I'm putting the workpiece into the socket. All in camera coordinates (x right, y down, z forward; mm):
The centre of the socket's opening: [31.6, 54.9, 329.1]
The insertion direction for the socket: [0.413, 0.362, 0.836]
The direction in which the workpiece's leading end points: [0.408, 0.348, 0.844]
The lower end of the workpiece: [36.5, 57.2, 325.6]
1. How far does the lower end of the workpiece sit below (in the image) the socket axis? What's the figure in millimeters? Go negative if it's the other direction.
3.5
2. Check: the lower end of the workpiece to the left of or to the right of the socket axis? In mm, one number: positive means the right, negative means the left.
5.5
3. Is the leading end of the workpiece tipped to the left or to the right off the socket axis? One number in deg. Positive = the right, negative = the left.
-0.3
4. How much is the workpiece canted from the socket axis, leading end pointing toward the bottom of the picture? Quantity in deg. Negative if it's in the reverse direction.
-0.9
